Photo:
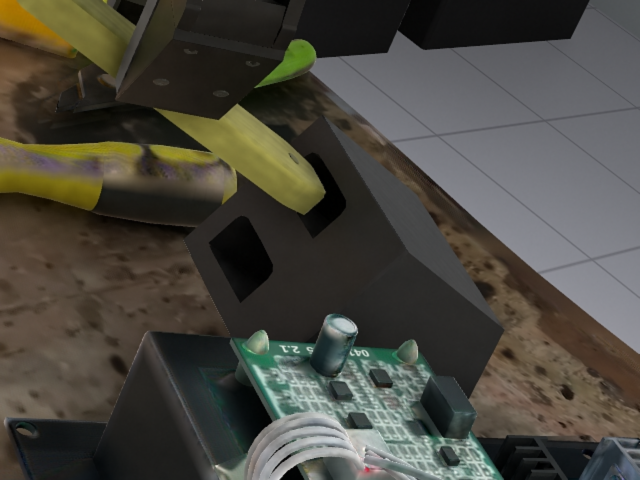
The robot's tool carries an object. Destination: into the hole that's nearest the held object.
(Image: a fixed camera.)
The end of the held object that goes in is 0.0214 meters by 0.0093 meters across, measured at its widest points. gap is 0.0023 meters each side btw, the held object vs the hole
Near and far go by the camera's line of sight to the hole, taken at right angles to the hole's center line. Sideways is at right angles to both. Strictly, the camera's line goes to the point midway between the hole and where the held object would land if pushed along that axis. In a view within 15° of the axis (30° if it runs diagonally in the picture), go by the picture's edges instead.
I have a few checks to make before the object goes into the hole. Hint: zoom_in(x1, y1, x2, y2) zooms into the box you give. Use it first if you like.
zoom_in(160, 80, 380, 300)
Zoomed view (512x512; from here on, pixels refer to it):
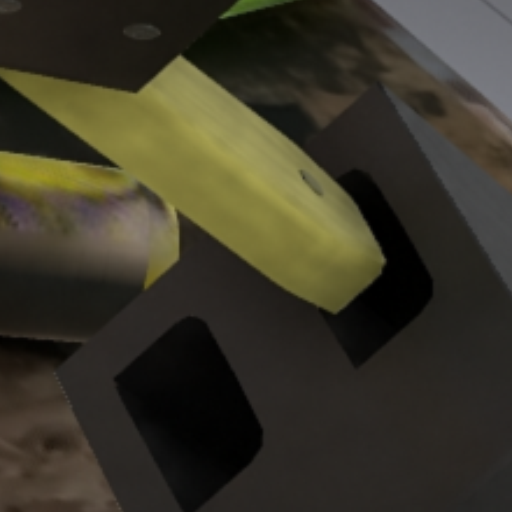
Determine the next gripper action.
It's lined up and straight, so push it straight in.
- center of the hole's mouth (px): x=357, y=262
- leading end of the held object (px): x=350, y=259
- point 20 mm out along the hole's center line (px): x=253, y=180
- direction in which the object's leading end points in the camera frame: [0.60, 0.43, 0.67]
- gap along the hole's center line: 1.2 mm
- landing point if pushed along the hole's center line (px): x=356, y=264
